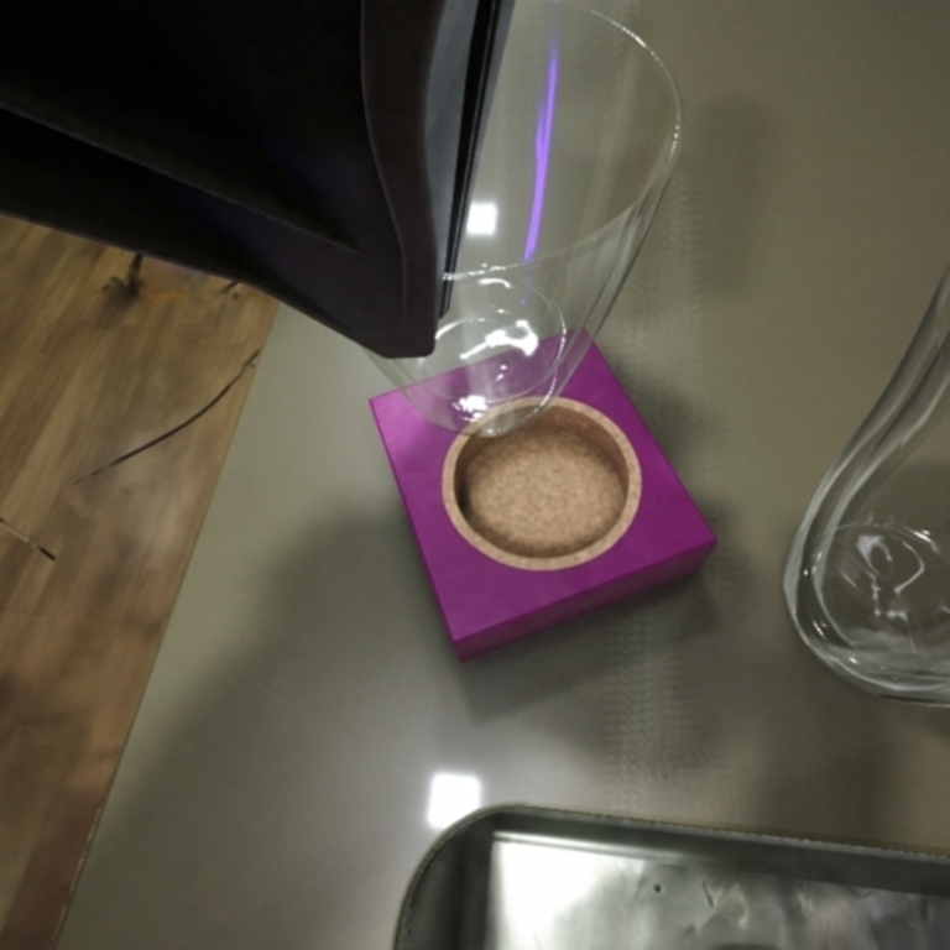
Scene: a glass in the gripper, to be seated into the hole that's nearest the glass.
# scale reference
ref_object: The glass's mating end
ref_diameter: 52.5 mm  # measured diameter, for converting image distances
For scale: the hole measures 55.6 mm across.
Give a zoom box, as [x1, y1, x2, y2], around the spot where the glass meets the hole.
[190, 60, 770, 640]
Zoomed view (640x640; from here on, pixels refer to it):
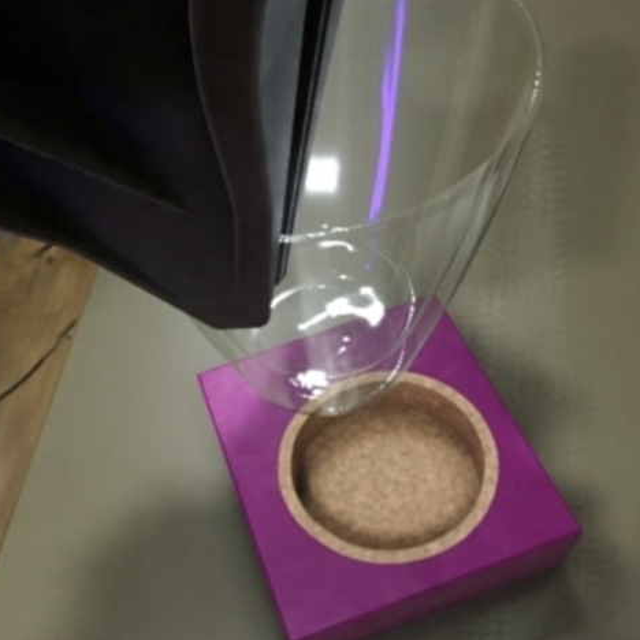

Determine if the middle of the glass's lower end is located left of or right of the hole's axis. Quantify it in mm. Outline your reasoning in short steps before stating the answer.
Leading end at [326, 341], hole at [386, 459]
Gap along the axis ≈ 32.9 mm
Pushed straight in, it lands at [334, 410]
Its miss has a component of 48.6 px left
Scale that way ≈ 3.4 px/mm
Offset = 48.6 / 3.4 = 14.3 mm
So: Left, 14.3 mm

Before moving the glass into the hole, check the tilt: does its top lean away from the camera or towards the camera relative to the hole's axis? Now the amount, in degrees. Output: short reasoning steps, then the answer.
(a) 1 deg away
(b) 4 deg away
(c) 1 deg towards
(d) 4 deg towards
If it were straight, the glass would be seen about 39° from end-on
It's seen about 35° from end-on
Its top leans 39 - 35 = 4° towards the camera, so its leading end points away from the camera
So: d

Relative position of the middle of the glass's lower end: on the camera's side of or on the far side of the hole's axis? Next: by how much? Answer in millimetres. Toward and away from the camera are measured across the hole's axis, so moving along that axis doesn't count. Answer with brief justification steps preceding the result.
Leading end at [326, 341], hole at [386, 459]
Gap along the axis ≈ 32.9 mm
Pushed straight in, it lands at [334, 410]
Its miss has a component of 51.9 px away from the camera
Scale that way ≈ 2.91 px/mm
Offset = 51.9 / 2.91 = 17.8 mm
So: Far side, 17.8 mm
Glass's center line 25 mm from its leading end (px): [319, 276]
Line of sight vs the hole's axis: 29 deg
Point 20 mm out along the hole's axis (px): [386, 422]
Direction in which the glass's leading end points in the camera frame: [0.08, 0.43, 0.90]
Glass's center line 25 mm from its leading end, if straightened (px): [318, 270]
